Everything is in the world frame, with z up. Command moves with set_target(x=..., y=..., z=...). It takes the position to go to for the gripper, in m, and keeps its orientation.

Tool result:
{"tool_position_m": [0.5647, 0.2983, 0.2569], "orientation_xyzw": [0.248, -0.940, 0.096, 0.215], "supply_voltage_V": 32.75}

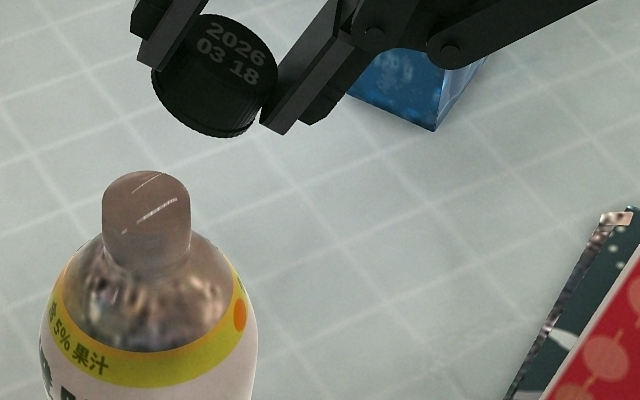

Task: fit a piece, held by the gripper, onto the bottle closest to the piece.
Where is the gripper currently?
[0.5647, 0.2983, 0.2569]

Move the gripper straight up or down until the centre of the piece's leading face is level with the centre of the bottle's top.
set_target(x=0.5647, y=0.2983, z=0.2155)
